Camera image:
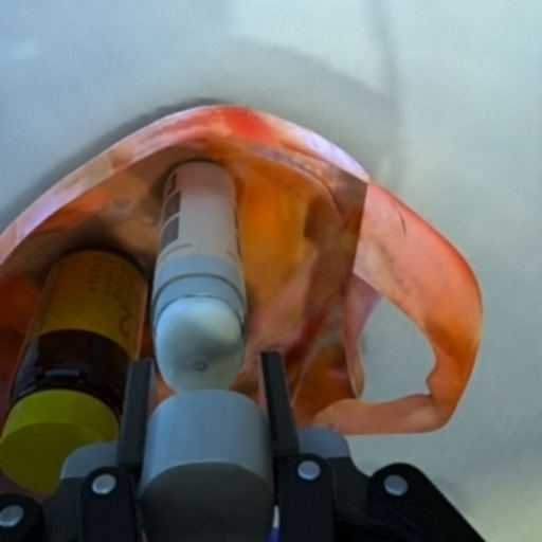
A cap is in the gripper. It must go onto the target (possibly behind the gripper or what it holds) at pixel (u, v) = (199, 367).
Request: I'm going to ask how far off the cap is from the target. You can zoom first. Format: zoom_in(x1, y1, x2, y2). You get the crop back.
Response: zoom_in(40, 232, 350, 542)
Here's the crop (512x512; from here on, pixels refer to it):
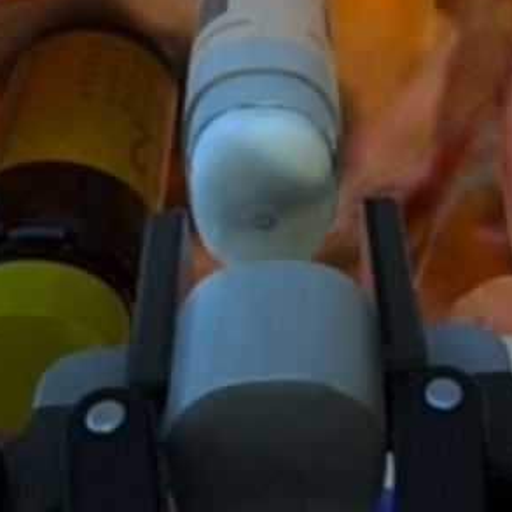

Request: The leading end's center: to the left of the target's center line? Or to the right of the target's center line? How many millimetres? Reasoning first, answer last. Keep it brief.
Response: Leading end at (278, 356), target at (262, 224)
Gap along the axis ≈ 31.9 mm
Pushed straight on, it lands at (278, 217)
Its miss has a component of 15.9 px to the right
Scale that way ≈ 5.46 px/mm
Offset = 15.9 / 5.46 = 2.9 mm
Final answer: Right, 2.9 mm

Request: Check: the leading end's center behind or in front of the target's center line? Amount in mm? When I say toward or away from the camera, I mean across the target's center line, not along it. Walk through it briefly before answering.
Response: Leading end at (278, 356), target at (262, 224)
Gap along the axis ≈ 31.9 mm
Pushed straight on, it lands at (278, 217)
Its miss has a component of 6.9 px toward the viewer
Scale that way ≈ 3.99 px/mm
Offset = 6.9 / 3.99 = 1.7 mm
Final answer: In front, 1.7 mm
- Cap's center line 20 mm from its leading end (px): (277, 471)
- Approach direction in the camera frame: [-0.08, -0.57, 0.82]
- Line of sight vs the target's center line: 44°
